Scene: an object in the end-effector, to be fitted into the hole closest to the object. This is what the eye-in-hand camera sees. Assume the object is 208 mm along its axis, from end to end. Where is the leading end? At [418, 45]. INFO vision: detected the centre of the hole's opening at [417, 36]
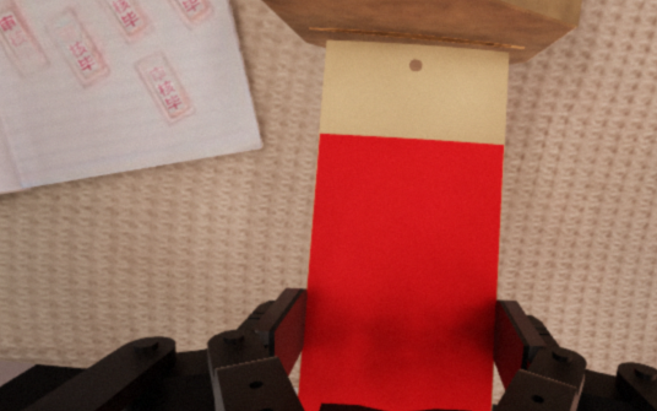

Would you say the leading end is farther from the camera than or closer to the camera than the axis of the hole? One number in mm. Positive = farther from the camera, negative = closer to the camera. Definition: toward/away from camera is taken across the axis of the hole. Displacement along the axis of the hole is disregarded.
-5.5
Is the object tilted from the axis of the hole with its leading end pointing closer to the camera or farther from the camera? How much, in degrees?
14 deg farther
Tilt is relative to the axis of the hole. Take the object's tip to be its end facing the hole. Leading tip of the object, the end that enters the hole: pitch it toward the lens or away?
Toward the lens
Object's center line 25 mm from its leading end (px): [414, 109]
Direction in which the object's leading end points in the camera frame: [0.06, -1.00, 0.07]
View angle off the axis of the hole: 77 deg
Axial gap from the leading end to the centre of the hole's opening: 4.2 mm
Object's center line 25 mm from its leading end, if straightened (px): [413, 112]
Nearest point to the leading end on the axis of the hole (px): [416, 48]
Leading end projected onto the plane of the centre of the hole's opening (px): [419, 33]
